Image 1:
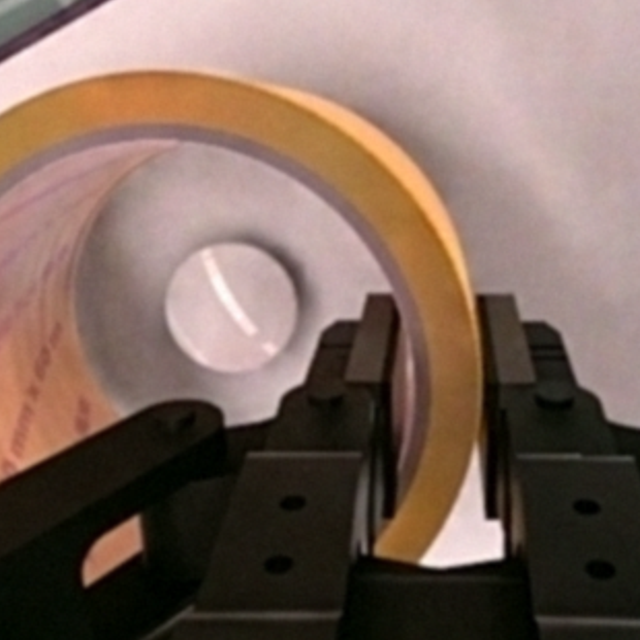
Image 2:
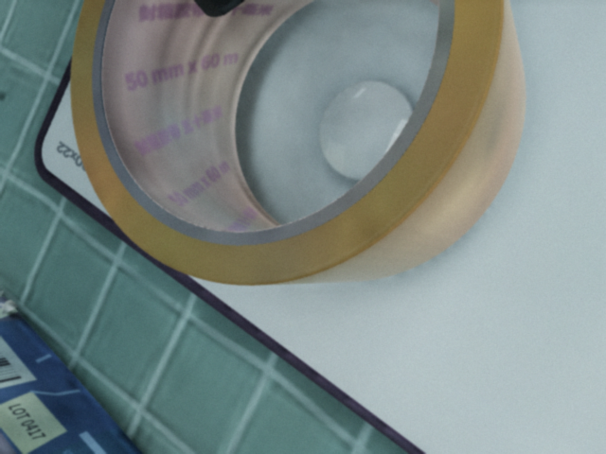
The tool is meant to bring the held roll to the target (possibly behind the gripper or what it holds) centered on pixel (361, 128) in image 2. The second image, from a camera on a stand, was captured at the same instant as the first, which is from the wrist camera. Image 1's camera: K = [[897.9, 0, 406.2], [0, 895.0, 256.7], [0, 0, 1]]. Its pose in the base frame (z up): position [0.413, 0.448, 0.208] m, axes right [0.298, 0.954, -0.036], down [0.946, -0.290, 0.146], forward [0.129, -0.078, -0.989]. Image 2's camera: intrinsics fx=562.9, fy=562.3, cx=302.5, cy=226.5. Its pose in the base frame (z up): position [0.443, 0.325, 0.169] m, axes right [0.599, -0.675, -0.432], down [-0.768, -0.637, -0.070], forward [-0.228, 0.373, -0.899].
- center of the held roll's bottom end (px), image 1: (246, 309)
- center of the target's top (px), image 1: (227, 310)
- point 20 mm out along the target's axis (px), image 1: (203, 331)
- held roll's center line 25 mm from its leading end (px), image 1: (218, 337)
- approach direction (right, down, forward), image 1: [0.04, -0.15, 0.99]
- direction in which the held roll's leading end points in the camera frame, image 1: [0.04, -0.16, 0.99]
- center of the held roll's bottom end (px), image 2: (347, 114)
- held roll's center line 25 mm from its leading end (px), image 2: (311, 88)
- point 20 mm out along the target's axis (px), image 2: (334, 110)
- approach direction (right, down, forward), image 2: [0.43, 0.07, 0.90]
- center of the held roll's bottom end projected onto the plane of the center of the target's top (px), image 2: (350, 117)
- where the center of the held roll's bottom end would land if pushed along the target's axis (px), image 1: (249, 306)

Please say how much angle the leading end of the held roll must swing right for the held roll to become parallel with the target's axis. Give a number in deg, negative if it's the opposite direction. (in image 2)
+1

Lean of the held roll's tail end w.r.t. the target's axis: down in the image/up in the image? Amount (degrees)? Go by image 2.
0 degrees

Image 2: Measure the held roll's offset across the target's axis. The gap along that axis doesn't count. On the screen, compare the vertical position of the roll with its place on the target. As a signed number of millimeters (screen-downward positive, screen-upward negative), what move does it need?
+3.6 mm

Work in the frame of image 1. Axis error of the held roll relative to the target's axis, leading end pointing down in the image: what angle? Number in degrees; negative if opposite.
-1
